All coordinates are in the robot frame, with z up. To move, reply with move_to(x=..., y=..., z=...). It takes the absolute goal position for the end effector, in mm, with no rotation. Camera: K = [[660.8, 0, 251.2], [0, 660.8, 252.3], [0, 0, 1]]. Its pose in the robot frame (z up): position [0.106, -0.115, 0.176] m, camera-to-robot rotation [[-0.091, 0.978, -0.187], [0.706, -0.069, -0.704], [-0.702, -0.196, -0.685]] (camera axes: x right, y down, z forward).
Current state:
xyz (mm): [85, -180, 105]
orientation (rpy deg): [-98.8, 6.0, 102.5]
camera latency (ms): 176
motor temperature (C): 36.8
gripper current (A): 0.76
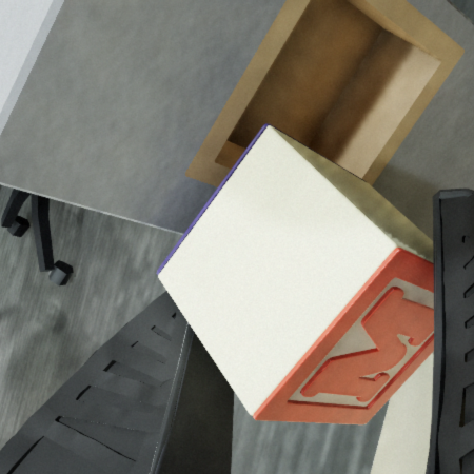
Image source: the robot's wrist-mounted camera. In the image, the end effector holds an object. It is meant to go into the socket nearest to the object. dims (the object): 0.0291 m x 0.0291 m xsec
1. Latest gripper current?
0.76 A
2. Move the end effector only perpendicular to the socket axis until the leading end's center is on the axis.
move_to(x=69, y=-167, z=100)
